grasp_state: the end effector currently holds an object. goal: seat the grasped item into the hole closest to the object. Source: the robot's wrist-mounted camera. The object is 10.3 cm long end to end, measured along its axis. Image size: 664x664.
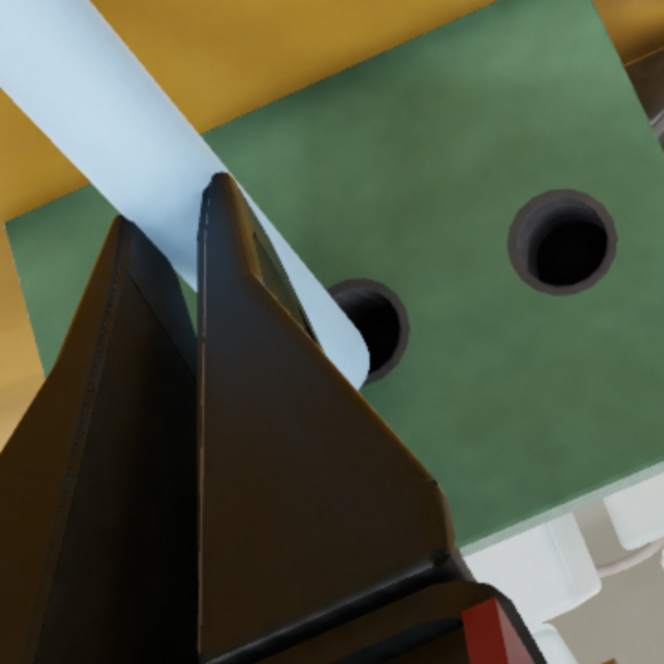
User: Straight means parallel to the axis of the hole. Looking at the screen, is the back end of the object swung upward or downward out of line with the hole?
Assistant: upward
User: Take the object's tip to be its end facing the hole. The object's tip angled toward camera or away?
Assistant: toward
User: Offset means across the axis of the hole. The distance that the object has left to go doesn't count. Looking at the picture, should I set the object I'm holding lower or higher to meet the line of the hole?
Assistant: higher
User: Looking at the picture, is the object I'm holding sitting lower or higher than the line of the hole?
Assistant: lower
